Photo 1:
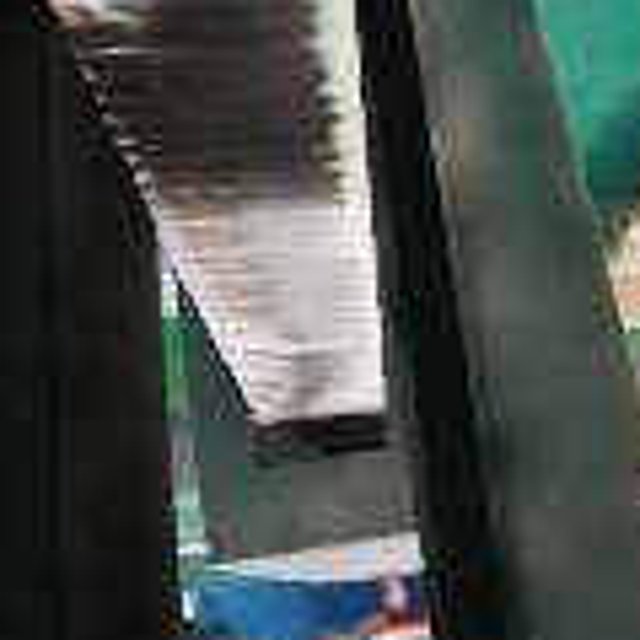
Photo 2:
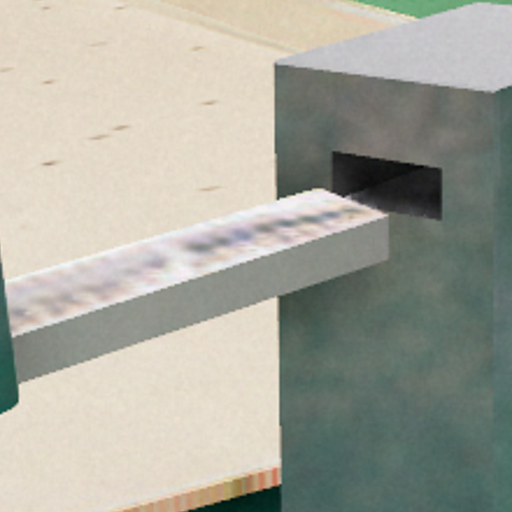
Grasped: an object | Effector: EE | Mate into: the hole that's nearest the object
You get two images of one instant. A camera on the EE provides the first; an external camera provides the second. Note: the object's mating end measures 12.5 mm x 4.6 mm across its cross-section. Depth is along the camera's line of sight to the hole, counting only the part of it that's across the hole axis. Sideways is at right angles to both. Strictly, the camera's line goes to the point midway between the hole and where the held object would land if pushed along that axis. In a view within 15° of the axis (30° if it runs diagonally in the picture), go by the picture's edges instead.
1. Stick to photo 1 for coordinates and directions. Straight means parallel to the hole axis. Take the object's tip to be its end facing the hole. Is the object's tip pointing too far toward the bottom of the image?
Yes

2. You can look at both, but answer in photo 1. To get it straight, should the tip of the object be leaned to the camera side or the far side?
Lean it 8° to the camera side.

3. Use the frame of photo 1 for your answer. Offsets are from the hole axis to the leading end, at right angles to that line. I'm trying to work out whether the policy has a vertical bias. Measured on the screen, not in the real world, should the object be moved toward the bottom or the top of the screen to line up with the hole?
Bottom

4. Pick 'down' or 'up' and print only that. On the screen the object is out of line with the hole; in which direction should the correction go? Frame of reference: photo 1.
down

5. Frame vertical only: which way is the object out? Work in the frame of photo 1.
Toward the top
